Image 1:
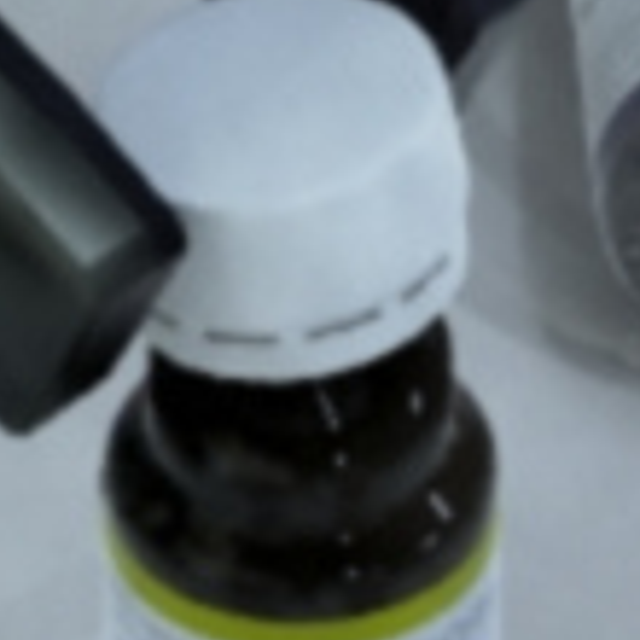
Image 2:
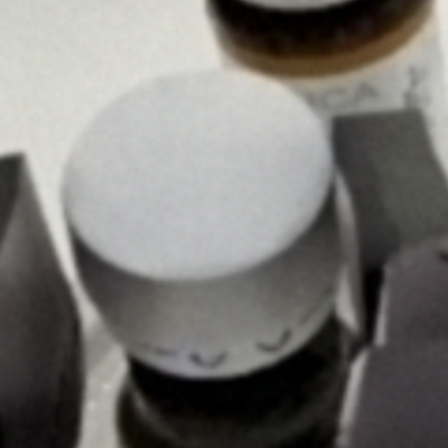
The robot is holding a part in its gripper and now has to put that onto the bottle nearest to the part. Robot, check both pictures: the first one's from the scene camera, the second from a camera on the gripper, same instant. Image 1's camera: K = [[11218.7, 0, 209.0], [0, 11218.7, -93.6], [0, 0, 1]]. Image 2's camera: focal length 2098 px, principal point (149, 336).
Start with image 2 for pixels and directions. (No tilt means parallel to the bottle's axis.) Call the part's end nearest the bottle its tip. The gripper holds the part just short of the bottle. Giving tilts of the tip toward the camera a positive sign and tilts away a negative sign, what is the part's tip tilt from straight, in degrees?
-9°
